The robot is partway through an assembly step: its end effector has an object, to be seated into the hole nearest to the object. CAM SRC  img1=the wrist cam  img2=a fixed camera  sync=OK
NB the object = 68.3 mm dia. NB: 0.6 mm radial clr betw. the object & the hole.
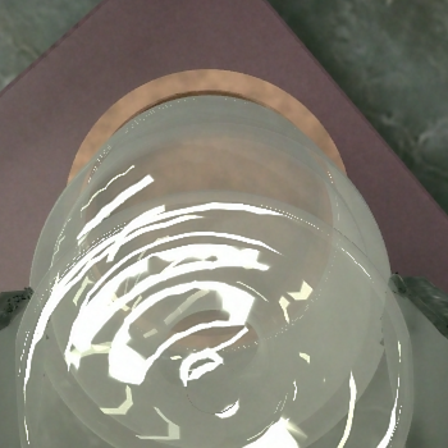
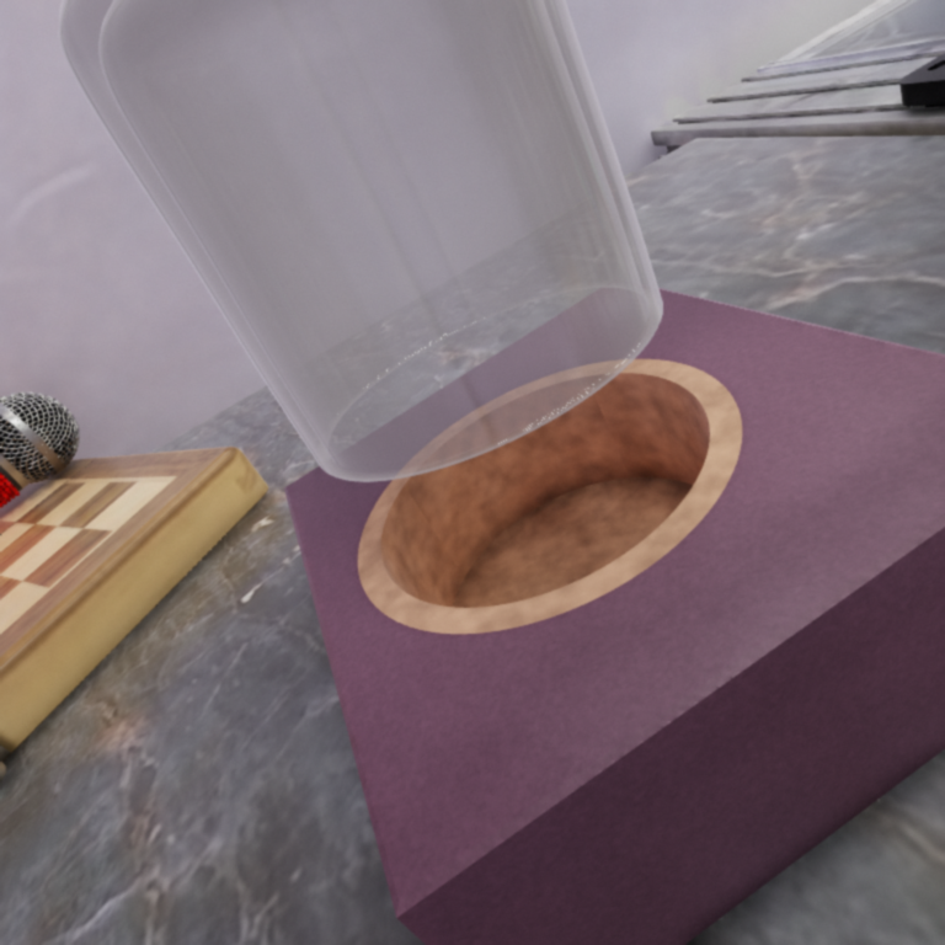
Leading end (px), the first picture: (209, 229)
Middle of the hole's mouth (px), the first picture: (208, 214)
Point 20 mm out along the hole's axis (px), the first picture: (208, 223)
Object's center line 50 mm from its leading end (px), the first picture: (210, 278)
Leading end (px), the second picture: (481, 372)
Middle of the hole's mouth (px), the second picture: (532, 473)
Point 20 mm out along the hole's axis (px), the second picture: (490, 392)
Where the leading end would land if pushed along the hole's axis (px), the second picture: (533, 471)
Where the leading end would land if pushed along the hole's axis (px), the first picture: (208, 217)

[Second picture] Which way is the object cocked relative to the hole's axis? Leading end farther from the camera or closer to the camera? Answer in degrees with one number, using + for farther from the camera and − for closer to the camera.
-3

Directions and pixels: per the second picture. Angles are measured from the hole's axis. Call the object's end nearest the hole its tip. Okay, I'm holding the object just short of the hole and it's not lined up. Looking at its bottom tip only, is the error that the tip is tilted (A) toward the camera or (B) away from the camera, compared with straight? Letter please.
A

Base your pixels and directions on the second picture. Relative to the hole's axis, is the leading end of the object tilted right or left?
Left

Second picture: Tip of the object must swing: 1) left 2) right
2
